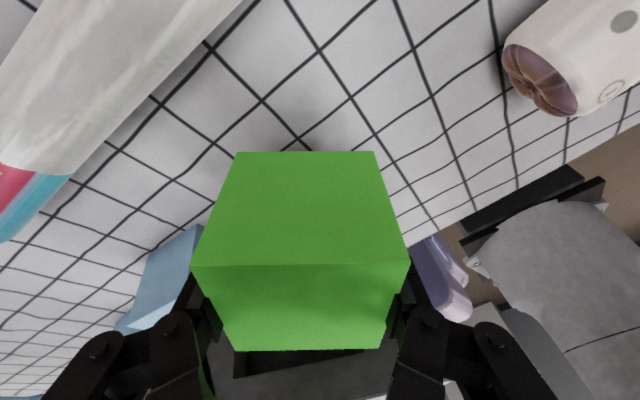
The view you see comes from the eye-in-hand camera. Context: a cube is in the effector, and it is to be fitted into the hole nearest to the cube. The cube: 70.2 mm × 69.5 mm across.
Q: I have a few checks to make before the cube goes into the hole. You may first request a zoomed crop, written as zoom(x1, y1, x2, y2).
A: zoom(190, 100, 490, 400)
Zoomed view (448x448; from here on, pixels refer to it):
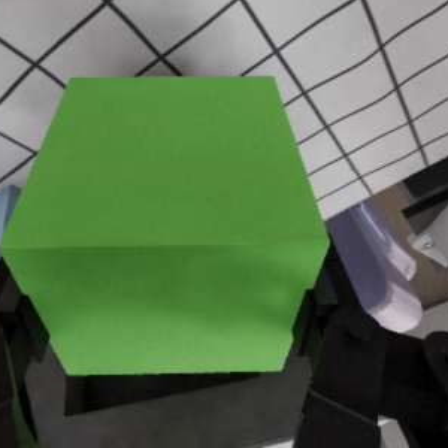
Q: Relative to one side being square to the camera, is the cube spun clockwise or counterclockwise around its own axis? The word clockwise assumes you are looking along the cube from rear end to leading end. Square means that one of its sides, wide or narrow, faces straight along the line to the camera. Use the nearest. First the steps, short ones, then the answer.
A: Across its leading end, its midline runs from (86, 279) to (265, 276)
Square to the camera, that would run from (86, 284) to (264, 271)
So it's rolled about 3° clockwise
=> clockwise
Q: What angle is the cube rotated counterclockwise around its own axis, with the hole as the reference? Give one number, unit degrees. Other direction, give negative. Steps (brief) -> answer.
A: Across its leading end, its midline runs from (86, 279) to (265, 276)
Matched to the hole, that would run from (85, 292) to (262, 264)
So it's rolled about 9° clockwise
=> -9
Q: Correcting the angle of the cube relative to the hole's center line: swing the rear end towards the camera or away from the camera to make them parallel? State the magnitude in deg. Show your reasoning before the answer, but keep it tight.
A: Leading end at (176, 278)
50 mm back along its center line: (172, 190)
If it were straight, that would be at (169, 203)
The difference has a component of 12.7 px away from the camera
At about 2.65 px/mm, that's 12.7 / 2.65 = 4.8 mm
Its rear end leans asin(4.8 / 50) = 6° that way, so its leading end points towards the camera
=> towards, 6 degrees
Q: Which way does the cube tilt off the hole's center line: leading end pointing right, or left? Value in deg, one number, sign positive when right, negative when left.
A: -2
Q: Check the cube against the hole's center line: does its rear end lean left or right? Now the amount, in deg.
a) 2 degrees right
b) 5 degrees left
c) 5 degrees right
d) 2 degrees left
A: a
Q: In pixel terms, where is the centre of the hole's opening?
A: (154, 300)
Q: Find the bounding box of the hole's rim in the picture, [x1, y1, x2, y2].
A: [64, 218, 260, 417]
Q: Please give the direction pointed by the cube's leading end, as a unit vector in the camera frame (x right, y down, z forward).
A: [0.00, 0.76, 0.65]
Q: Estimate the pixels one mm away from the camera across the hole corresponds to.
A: 2.3
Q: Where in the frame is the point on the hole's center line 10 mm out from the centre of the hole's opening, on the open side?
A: (152, 291)
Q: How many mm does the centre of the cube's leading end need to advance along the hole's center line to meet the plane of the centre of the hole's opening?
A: 21.7 mm
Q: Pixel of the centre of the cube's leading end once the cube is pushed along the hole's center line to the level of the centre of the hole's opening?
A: (178, 300)
